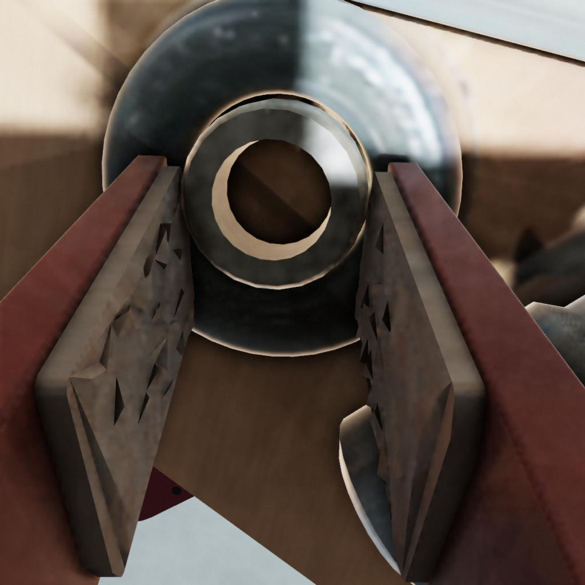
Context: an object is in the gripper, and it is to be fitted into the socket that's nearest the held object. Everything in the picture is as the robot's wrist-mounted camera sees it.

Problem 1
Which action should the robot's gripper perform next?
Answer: It's lined up and straight, so push it straight in.

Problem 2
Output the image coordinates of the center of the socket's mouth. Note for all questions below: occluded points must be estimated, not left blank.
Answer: (273, 196)

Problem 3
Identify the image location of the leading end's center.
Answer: (279, 192)

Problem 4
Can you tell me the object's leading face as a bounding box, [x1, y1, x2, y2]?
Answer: [193, 98, 368, 276]

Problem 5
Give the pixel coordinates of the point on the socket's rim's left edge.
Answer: (155, 195)

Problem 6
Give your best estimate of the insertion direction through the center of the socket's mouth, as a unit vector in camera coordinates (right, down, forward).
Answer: [0.09, -0.32, 0.94]

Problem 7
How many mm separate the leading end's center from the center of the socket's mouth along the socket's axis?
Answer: Hard to tell from nearly end-on: roughly 0 to 8 mm. A side view would settle it.

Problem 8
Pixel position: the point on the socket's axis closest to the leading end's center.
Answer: (271, 200)

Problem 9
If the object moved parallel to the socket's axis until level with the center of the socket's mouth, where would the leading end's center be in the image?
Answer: (282, 189)
